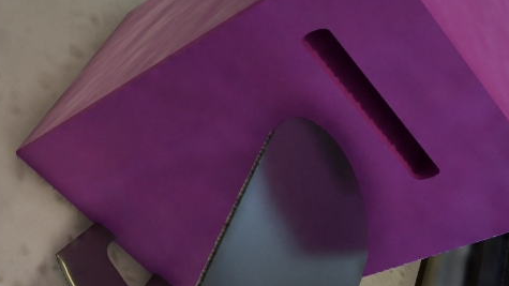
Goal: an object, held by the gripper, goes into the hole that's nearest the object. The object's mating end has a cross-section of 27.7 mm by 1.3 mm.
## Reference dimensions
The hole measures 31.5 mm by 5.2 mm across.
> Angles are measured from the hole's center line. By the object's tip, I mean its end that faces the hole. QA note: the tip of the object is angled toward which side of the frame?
Right

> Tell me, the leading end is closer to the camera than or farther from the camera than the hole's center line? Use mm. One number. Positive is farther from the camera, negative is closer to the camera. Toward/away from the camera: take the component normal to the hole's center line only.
6.0

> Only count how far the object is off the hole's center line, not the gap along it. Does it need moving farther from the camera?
No.

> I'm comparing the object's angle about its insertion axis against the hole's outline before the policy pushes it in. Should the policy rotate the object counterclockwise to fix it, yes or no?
Yes.

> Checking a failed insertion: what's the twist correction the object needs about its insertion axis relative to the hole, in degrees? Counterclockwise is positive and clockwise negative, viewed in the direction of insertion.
9°

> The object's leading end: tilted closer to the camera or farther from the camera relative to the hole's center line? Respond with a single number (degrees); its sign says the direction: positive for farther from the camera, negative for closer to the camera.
-1

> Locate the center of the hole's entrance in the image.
(373, 109)

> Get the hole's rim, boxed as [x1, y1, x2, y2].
[301, 31, 439, 178]

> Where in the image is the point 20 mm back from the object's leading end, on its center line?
(302, 250)

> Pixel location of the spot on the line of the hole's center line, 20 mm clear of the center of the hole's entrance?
(346, 201)

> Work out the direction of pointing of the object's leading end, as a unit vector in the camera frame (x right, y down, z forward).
[0.28, -0.64, 0.72]

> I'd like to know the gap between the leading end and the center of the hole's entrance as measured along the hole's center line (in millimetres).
4.8 mm

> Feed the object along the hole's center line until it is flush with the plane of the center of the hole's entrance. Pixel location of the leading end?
(346, 131)
